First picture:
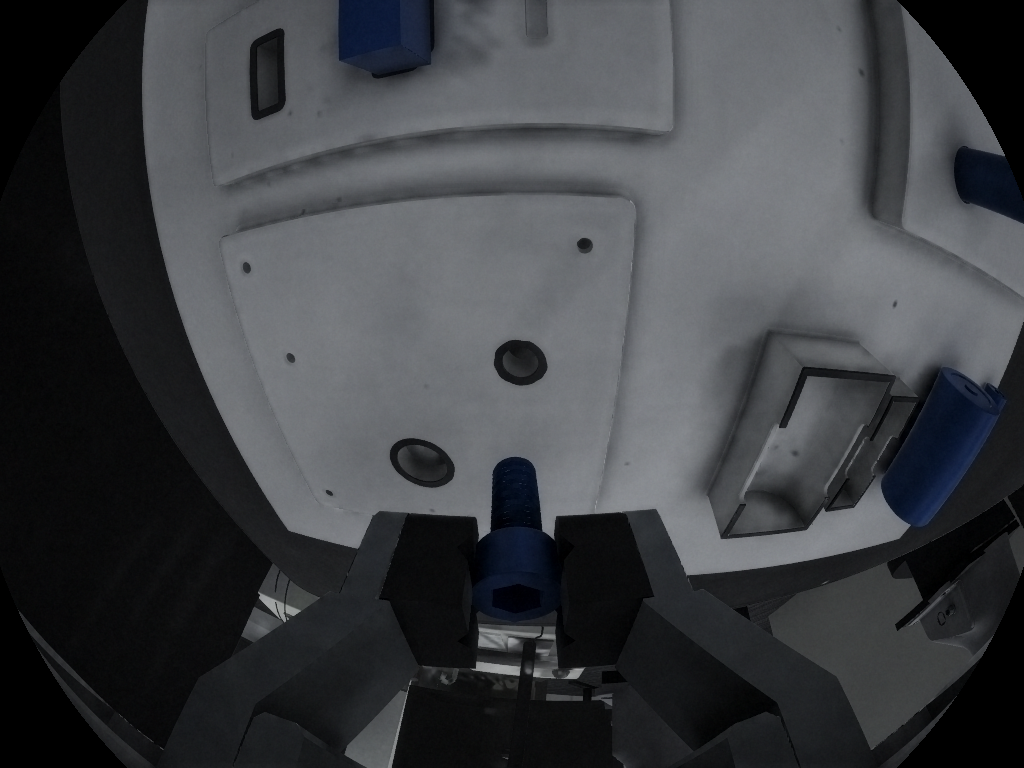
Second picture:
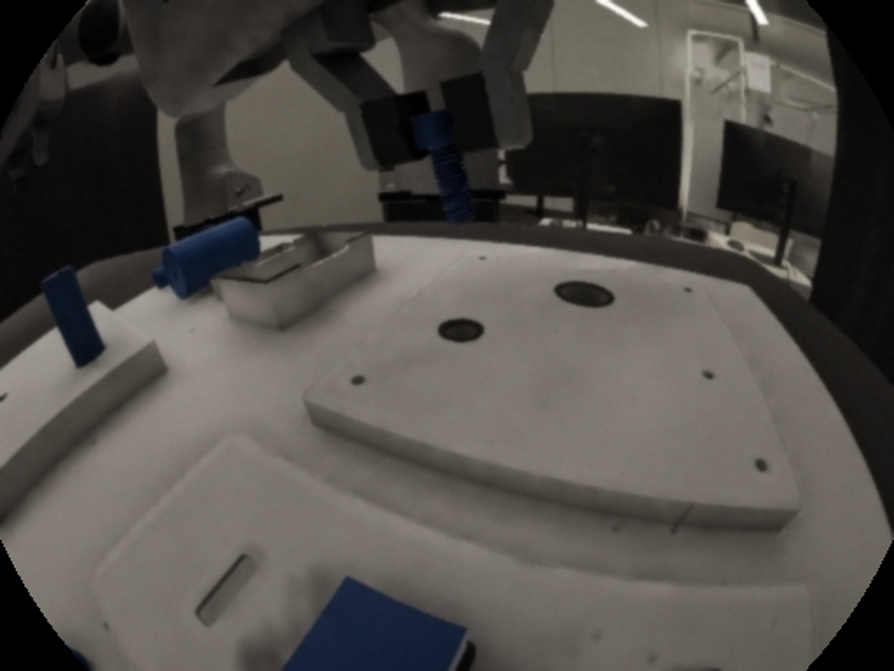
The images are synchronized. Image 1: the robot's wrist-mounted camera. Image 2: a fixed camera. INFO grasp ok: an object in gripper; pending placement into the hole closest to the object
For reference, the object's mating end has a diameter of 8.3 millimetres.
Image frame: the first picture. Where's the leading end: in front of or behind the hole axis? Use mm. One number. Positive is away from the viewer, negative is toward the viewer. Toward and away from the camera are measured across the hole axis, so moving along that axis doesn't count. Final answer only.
7.0
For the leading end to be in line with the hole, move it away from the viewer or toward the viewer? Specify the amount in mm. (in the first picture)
toward, 7.0 mm
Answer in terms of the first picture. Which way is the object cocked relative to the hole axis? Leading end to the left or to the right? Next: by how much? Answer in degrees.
left, 6 deg
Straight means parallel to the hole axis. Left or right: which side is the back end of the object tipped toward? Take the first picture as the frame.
Right
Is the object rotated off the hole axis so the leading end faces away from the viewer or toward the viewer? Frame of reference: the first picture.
away
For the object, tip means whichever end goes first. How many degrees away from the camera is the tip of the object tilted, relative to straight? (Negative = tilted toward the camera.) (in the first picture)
10°
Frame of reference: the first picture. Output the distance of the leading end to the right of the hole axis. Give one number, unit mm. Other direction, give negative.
2.8
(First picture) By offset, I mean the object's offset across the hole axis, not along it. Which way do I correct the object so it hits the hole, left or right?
left
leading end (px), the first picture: (514, 472)
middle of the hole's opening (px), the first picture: (520, 363)
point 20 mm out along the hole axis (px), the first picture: (510, 413)
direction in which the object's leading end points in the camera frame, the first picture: [-0.01, -0.40, 0.91]
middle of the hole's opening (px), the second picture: (460, 329)
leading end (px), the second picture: (461, 219)
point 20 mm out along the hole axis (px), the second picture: (458, 260)
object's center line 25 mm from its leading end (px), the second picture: (439, 125)
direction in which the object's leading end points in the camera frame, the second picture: [0.22, 0.78, 0.58]
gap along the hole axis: 28.8 mm
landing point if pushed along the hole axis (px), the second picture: (464, 316)
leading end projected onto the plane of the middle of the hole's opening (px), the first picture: (527, 389)
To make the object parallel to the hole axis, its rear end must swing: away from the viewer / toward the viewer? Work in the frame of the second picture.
away
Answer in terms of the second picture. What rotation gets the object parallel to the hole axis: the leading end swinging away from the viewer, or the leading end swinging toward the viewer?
toward
